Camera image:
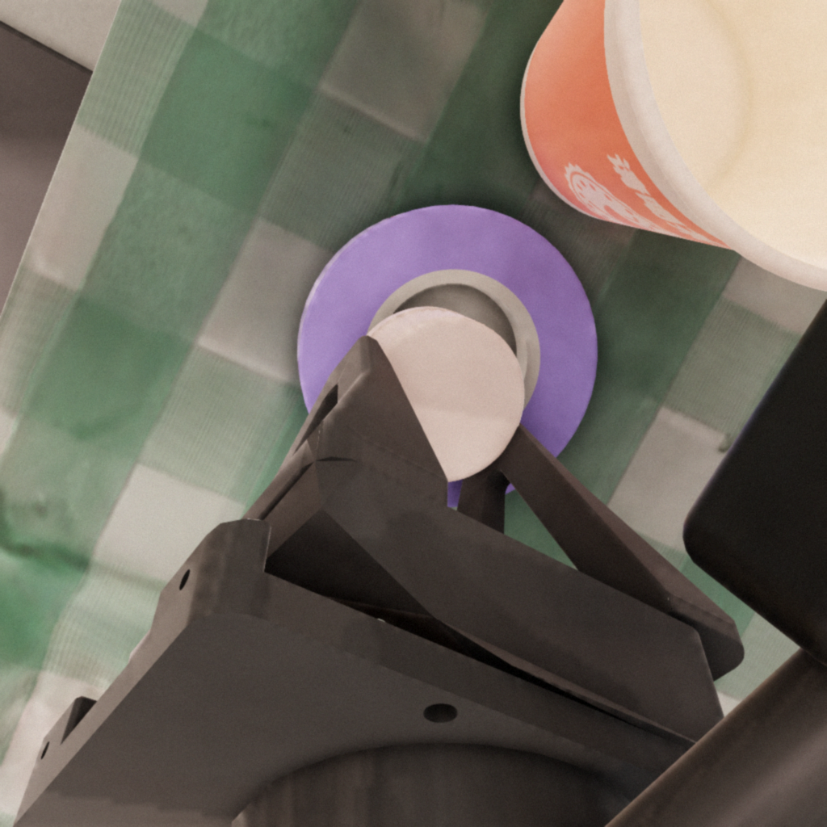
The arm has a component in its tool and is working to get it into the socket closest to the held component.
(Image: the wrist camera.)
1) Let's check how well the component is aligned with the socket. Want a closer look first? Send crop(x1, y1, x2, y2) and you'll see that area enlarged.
crop(190, 180, 610, 600)
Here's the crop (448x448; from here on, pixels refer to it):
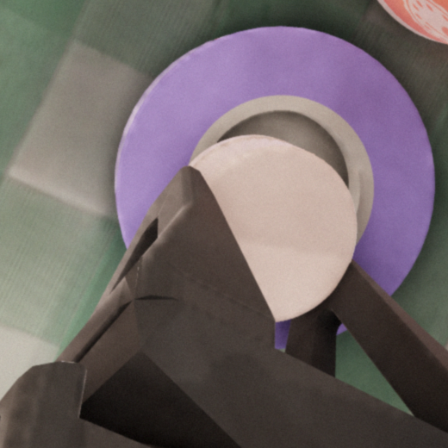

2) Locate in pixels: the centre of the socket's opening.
(280, 193)

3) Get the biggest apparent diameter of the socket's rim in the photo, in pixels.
165

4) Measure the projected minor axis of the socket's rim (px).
159

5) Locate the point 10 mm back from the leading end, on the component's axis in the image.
(265, 230)

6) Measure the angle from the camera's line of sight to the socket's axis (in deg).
14

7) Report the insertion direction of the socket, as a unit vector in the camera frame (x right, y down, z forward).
[-0.15, -0.18, 0.97]

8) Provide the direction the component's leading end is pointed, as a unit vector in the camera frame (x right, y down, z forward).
[-0.30, -0.22, 0.93]

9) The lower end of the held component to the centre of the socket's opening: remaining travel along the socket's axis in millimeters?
Unclear when looking along the axis: probably 11 to 34 mm. A side view would help.

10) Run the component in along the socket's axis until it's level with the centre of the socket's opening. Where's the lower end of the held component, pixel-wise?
(239, 211)

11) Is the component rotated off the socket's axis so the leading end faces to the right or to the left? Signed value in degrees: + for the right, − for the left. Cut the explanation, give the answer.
-9

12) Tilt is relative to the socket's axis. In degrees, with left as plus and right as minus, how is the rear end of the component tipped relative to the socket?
-9°

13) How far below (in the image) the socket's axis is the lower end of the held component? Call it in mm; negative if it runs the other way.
4.1

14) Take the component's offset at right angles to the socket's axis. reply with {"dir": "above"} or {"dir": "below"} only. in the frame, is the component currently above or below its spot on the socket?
{"dir": "below"}

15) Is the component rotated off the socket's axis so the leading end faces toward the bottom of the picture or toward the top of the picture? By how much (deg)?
2° up

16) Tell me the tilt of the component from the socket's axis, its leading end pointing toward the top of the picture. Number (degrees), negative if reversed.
2
